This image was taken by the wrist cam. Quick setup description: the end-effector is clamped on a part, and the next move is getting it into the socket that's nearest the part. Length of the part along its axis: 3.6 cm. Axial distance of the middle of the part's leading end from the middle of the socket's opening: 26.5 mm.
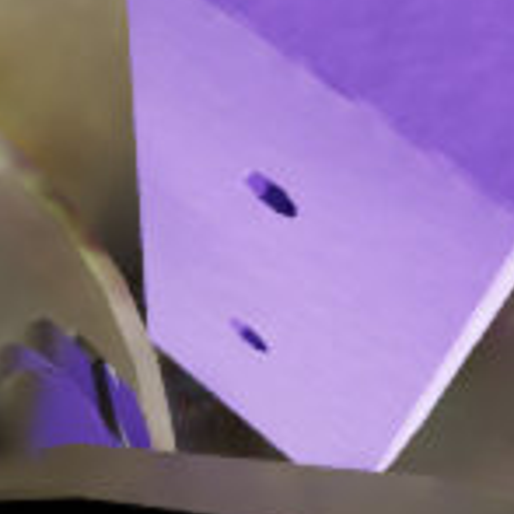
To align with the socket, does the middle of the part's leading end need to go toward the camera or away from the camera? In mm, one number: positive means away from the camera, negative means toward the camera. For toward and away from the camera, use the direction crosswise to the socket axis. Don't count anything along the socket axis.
-1.8
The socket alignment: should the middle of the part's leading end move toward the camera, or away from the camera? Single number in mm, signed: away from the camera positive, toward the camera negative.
-1.8
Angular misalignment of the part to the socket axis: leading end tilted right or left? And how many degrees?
1° right
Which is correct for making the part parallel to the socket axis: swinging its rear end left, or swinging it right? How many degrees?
1° right
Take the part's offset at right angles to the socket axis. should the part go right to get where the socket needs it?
yes
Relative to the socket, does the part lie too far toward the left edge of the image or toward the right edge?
It lies too far toward the left edge.
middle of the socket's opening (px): [270, 194]
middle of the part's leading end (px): [91, 346]
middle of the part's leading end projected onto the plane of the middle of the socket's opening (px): [242, 176]
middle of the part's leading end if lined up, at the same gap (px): [118, 367]
